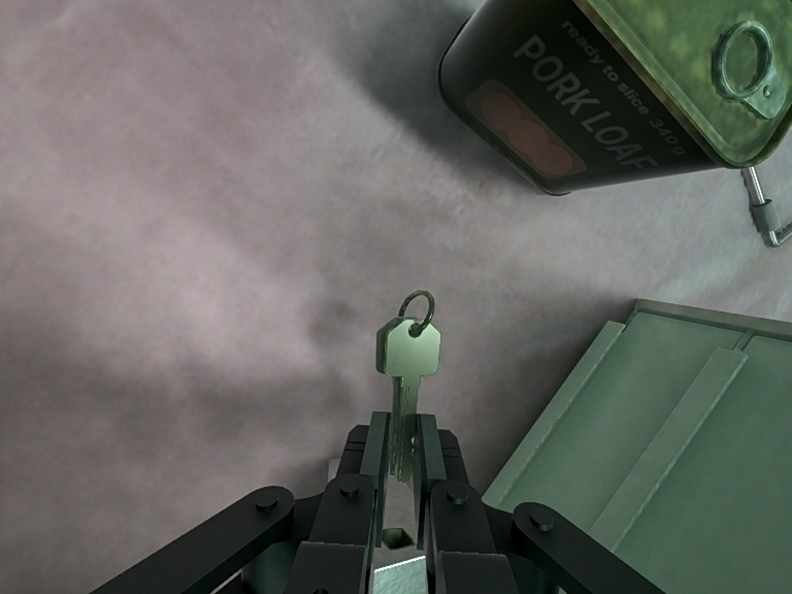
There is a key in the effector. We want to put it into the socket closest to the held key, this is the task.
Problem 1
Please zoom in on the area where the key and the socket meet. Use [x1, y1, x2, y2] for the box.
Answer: [260, 354, 500, 594]
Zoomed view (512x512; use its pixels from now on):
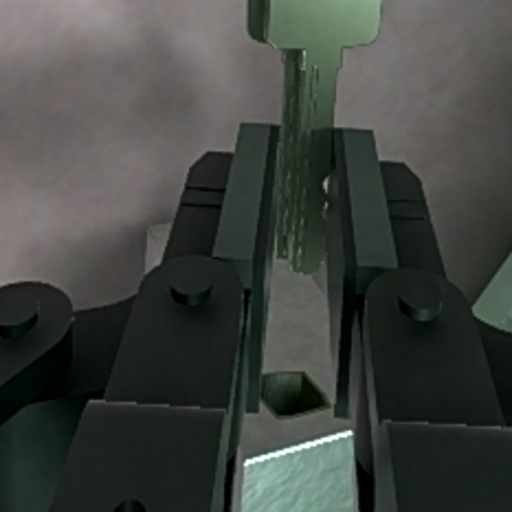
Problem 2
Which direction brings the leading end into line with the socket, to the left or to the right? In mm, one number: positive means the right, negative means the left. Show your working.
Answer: Leading end at (296, 266), socket at (288, 392)
Gap along the axis ≈ 20.0 mm
Pushed straight in, it lands at (286, 371)
Its miss has a component of 3.9 px to the left
Scale that way ≈ 5.8 px/mm
Offset = 3.9 / 5.8 = 0.7 mm
So: 0.7
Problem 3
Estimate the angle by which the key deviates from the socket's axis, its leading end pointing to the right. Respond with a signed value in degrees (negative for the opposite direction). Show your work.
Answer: Leading end at (296, 266)
30 mm back along its center line: (307, 99)
If it were straight, that would be at (311, 100)
The difference has a component of 4.1 px to the left
At about 5.96 px/mm, that's 4.1 / 5.96 = 0.7 mm
Its rear end leans asin(0.7 / 30) = 1° that way, so its leading end points to the right
So: 1
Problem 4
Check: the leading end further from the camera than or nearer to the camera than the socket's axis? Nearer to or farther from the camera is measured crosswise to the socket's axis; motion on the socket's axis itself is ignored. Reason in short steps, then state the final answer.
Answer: Leading end at (296, 266), socket at (288, 392)
Gap along the axis ≈ 20.0 mm
Pushed straight in, it lands at (286, 371)
Its miss has a component of 20.5 px further from the camera
Scale that way ≈ 4.4 px/mm
Offset = 20.5 / 4.4 = 4.7 mm
So: Further
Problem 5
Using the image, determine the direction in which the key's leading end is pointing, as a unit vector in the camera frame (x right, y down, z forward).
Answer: [-0.06, 0.99, 0.12]
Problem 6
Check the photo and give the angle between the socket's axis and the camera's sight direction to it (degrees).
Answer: 50°
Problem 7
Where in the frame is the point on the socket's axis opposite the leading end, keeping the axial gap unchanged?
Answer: (298, 283)
